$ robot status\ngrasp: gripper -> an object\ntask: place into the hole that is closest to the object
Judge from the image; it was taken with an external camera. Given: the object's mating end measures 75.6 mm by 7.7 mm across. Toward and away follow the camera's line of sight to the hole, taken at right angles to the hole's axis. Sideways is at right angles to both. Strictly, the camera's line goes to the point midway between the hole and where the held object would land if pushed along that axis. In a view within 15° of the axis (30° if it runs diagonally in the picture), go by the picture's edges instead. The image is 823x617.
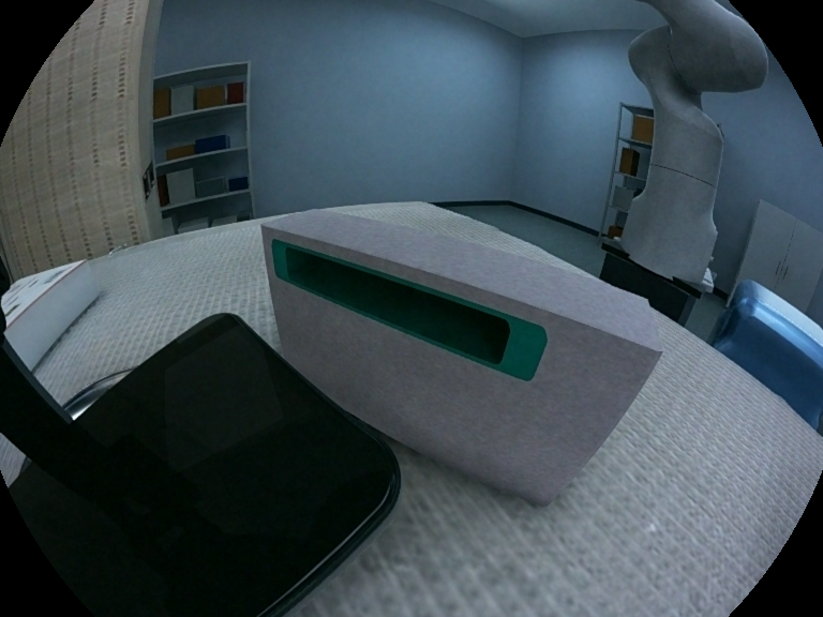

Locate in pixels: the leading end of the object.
(293, 370)

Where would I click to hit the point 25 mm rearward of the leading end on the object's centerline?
(209, 438)

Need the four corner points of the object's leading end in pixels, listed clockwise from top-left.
(232, 307), (401, 449), (405, 465), (241, 325)

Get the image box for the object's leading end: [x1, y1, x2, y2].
[232, 307, 405, 465]

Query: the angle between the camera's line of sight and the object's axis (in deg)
78.9

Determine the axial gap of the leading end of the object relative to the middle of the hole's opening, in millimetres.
32.9

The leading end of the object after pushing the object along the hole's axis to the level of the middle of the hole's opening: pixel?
(379, 310)

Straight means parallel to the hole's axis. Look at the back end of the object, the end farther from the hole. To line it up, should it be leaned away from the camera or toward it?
Toward it

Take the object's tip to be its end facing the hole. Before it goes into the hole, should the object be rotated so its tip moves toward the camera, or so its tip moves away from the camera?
It should be rotated so its tip moves away from the camera.

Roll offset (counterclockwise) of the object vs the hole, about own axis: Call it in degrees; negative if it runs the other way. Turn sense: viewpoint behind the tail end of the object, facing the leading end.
+0.8

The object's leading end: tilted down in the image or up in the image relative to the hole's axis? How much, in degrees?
3.4° up

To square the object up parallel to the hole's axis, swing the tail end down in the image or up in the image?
Up
